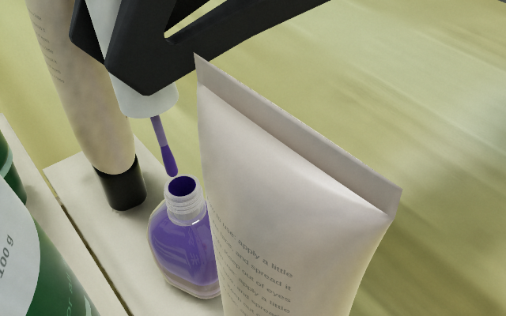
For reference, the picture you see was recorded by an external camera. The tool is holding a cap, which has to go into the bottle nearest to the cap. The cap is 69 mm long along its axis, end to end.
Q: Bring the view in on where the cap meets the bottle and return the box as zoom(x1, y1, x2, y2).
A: zoom(110, 90, 240, 220)
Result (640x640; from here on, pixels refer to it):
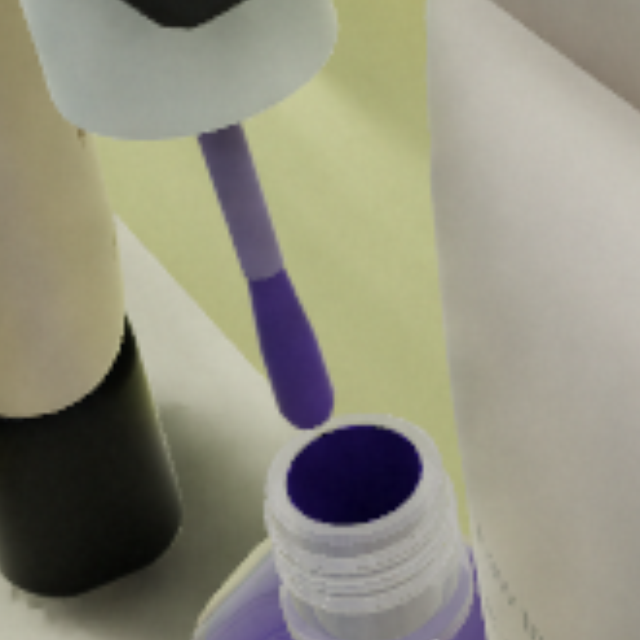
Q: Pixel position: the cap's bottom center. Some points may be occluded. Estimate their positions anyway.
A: (311, 416)
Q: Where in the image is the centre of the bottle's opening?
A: (353, 473)
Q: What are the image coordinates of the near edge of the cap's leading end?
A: (315, 434)
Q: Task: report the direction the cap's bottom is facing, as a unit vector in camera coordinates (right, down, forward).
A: [0.14, 0.78, 0.61]
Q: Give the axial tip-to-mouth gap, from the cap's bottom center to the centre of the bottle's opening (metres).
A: 0.0040
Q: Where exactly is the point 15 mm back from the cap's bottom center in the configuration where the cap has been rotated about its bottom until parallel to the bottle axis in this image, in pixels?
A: (274, 249)
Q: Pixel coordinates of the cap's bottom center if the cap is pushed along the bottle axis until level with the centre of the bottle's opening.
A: (320, 457)
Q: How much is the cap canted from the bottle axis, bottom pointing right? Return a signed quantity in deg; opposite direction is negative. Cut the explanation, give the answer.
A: 4
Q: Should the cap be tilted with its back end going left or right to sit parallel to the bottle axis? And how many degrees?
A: 4 deg right
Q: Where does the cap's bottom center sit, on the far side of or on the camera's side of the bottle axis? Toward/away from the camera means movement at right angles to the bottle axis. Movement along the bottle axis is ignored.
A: Far side
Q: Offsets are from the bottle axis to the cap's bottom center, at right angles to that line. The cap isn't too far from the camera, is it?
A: Yes, it is.
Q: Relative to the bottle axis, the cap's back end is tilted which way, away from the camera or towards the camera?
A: Away
